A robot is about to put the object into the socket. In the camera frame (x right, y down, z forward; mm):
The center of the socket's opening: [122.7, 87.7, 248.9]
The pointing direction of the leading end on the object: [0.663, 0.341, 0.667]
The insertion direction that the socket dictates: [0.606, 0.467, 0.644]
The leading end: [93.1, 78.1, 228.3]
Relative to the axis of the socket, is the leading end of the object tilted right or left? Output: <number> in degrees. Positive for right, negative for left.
5
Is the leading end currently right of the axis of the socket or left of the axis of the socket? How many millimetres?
left, 10 mm
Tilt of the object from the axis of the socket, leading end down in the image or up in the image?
up
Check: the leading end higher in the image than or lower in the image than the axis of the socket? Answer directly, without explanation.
lower
